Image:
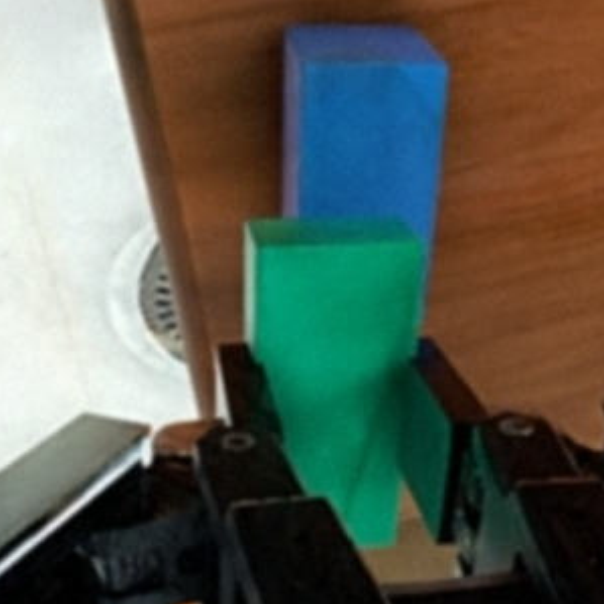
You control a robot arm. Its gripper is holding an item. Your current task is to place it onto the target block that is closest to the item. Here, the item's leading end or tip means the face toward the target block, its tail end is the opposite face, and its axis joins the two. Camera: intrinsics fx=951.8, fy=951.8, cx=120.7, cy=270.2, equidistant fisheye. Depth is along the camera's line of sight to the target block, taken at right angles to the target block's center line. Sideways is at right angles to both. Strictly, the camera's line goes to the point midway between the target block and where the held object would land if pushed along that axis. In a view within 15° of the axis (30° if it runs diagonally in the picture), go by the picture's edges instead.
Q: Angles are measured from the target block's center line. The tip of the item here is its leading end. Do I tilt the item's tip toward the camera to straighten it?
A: Yes.
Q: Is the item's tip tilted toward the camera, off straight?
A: No.
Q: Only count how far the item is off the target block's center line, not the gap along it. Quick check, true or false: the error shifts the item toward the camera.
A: False
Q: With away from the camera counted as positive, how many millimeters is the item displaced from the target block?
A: 14.6 mm
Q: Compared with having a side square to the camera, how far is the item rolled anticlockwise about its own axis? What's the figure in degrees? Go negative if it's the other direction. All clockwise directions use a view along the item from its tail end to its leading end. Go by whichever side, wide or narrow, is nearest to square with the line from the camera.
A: -22
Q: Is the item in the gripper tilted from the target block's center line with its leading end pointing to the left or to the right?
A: Left
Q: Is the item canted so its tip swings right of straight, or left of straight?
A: Left
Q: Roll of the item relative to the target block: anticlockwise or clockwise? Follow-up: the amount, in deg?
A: 0°
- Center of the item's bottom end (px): (318, 372)
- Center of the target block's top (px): (368, 203)
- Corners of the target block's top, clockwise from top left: (301, 61), (450, 62), (423, 326), (291, 329)
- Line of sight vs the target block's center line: 27°
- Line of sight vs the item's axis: 28°
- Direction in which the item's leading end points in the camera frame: [0.01, -0.34, 0.94]
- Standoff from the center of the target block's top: 30.0 mm
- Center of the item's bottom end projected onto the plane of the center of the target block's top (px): (299, 291)
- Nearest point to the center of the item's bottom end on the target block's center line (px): (399, 276)
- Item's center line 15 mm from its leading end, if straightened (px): (328, 422)
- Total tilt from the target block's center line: 9°
